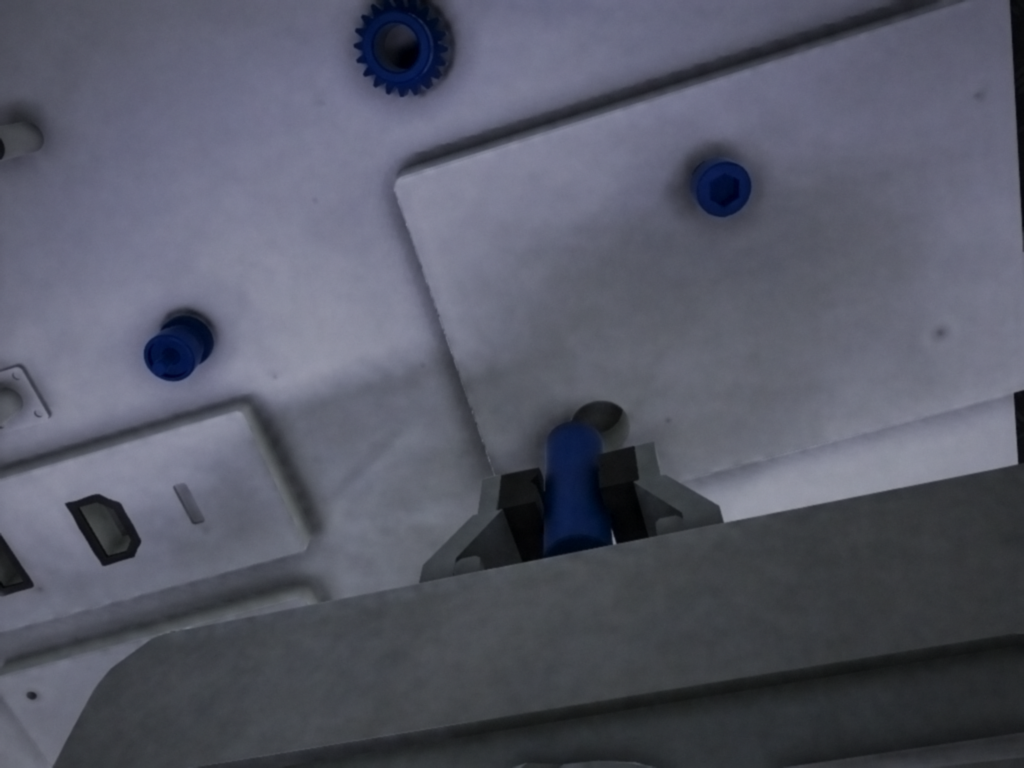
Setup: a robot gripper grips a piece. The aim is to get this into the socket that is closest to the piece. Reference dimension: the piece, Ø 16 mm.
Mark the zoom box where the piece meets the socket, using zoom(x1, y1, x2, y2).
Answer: zoom(440, 350, 670, 580)
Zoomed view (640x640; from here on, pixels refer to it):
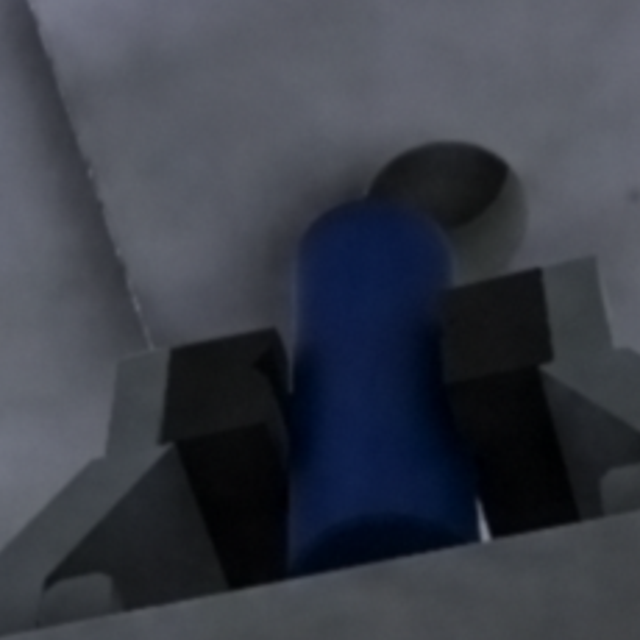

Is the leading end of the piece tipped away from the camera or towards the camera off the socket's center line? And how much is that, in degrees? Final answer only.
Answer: 5 deg towards

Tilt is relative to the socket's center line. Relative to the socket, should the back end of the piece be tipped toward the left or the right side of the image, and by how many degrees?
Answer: Toward the right side, 5 degrees

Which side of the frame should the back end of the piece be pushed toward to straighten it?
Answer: Right

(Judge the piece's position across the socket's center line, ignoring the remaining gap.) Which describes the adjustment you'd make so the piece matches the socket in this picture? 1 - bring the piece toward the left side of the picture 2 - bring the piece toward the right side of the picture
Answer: 2

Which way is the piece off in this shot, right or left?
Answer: It's off to the left.

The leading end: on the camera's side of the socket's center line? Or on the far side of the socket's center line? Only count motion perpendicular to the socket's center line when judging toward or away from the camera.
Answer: Far side
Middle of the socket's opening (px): (444, 218)
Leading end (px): (373, 264)
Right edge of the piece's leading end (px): (453, 251)
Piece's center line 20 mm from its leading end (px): (378, 383)
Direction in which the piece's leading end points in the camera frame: [0.05, -0.48, 0.87]
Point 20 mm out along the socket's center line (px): (468, 313)
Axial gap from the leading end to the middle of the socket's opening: 4.8 mm
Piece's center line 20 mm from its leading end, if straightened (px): (392, 365)
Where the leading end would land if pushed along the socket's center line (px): (369, 242)
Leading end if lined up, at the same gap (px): (449, 239)
